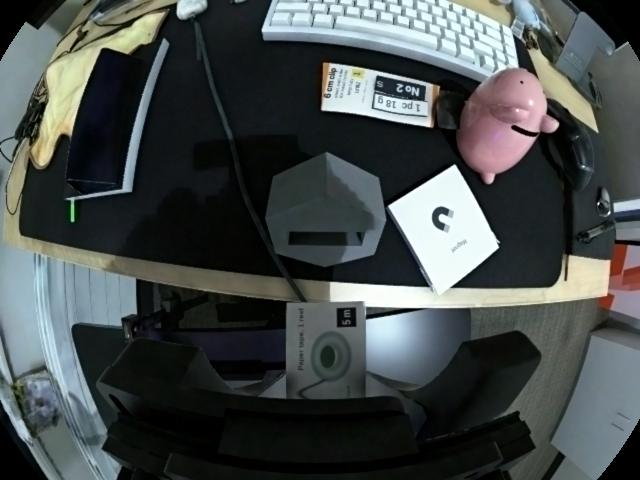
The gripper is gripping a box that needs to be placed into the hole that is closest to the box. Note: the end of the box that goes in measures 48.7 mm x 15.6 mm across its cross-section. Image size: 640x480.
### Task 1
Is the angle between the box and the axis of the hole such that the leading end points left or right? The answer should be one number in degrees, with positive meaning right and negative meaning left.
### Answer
-1
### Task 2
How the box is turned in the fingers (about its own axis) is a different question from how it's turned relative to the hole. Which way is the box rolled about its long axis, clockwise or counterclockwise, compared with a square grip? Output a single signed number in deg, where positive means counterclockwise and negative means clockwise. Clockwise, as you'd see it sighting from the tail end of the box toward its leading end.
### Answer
2
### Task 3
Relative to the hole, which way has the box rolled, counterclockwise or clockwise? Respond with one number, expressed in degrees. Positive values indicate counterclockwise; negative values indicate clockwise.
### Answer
2
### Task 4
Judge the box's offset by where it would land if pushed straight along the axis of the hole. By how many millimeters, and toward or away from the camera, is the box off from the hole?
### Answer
18.8 mm away from the camera.
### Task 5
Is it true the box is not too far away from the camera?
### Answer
No
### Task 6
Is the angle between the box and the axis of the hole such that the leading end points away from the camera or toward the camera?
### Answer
toward
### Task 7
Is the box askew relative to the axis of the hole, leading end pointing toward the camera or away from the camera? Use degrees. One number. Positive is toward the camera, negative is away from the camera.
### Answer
13
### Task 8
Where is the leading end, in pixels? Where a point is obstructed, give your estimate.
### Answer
(325, 302)
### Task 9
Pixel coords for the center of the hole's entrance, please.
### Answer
(325, 238)
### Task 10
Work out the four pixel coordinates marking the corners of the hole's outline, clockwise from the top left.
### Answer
(285, 231), (365, 232), (361, 246), (288, 245)
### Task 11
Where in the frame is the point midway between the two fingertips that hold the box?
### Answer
(324, 377)
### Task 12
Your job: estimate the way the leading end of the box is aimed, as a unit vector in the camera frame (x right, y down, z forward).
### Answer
[0.00, -0.94, 0.34]
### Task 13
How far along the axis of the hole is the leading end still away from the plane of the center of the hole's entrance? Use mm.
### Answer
36.5 mm
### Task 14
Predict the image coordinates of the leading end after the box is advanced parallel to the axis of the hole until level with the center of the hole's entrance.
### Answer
(326, 253)
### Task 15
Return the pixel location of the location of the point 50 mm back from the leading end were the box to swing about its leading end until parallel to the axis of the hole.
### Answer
(325, 381)
